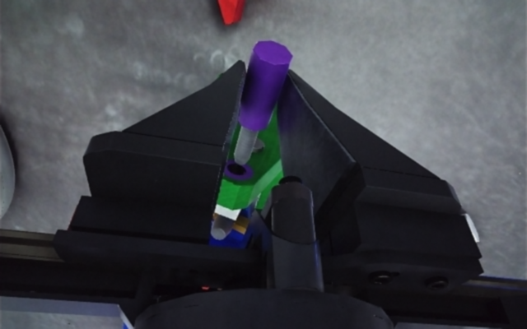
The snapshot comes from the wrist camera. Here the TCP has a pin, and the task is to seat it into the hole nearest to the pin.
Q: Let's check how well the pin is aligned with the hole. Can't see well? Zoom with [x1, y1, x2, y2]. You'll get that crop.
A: [210, 100, 310, 200]
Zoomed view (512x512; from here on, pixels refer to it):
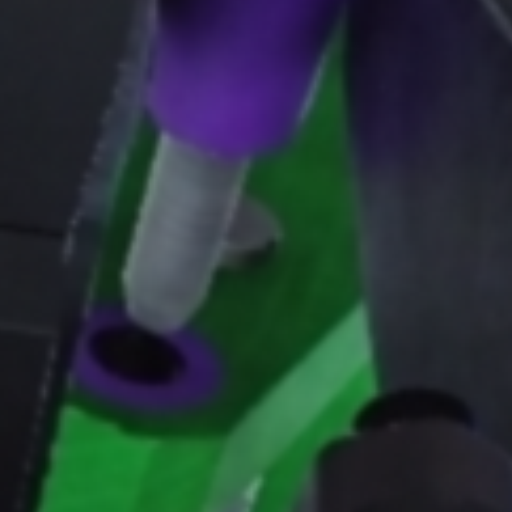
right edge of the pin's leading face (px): (190, 319)
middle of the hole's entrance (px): (137, 356)
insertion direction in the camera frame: [-0.27, 0.83, 0.49]
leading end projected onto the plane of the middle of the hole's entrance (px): (138, 377)

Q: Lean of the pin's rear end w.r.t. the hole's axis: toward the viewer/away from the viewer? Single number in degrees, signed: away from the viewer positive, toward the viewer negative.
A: -20
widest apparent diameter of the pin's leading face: 68 px
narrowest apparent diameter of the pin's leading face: 52 px
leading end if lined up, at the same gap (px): (155, 290)

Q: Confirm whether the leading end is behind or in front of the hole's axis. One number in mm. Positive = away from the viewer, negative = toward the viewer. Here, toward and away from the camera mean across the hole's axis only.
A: -4
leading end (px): (157, 310)
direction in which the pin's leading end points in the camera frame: [-0.24, 0.61, 0.76]
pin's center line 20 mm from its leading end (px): (199, 170)
